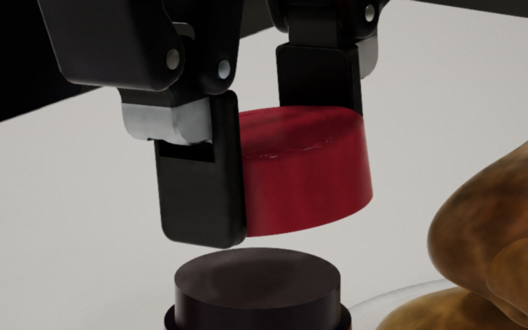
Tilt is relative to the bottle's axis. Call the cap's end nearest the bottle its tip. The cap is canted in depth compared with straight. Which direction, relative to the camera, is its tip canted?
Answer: Toward the camera

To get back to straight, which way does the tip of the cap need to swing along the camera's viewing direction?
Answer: Away from the camera

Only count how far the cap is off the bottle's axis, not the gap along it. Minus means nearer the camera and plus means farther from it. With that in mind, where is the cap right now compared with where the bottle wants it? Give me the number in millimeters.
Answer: -2.7 mm

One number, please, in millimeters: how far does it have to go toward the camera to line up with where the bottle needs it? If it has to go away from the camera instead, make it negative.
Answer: -2.7 mm

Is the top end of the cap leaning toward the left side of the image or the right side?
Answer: Left side

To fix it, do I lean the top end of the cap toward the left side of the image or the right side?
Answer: Right side

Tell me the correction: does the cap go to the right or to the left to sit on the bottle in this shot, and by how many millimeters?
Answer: To the left, 4.3 millimeters

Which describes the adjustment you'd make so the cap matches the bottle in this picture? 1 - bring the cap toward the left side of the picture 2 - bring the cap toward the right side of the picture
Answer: 1
